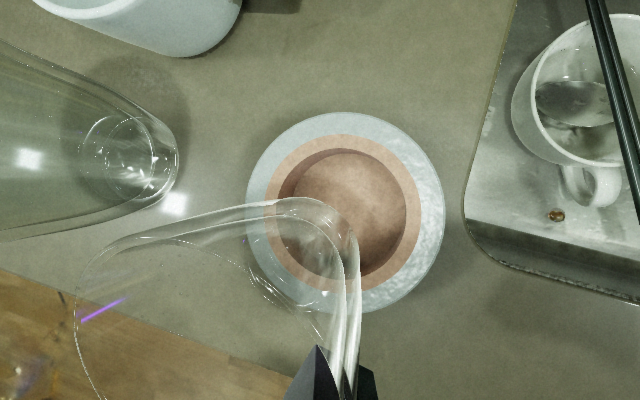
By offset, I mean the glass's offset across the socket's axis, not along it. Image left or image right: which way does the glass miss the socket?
Image left
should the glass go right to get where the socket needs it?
yes
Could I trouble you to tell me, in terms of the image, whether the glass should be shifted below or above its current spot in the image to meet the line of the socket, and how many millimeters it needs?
Above, 14 mm
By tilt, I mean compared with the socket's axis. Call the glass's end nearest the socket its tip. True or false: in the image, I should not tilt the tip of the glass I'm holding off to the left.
False
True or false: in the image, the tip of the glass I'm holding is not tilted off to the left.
True
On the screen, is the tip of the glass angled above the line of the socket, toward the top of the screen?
Yes
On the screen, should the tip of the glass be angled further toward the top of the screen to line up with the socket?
No
